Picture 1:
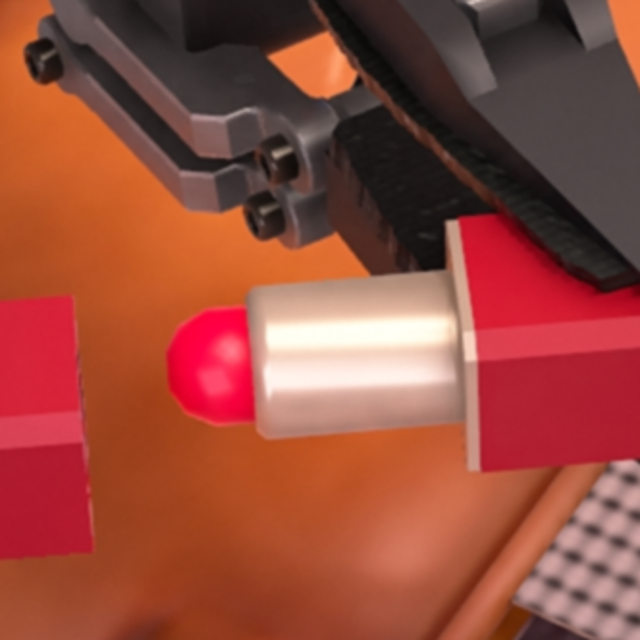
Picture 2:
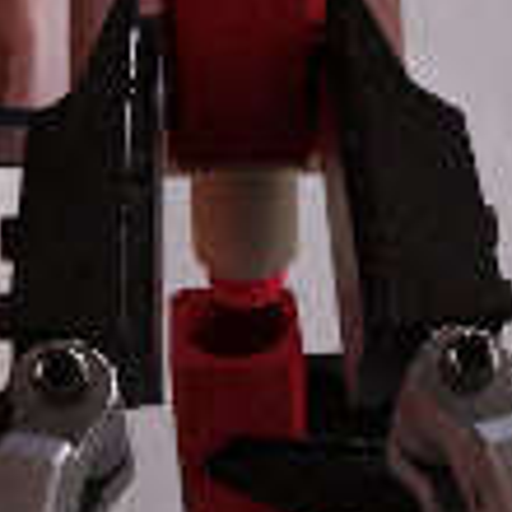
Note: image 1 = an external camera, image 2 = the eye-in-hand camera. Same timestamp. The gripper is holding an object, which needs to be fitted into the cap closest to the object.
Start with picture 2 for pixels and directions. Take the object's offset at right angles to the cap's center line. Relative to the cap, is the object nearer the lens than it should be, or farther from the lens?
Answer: Nearer
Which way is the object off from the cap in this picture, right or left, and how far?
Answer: Right, 2 mm
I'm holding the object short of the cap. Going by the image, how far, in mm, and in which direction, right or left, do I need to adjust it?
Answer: 2 mm, left
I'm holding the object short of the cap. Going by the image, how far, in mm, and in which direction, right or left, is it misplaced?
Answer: 2 mm, right
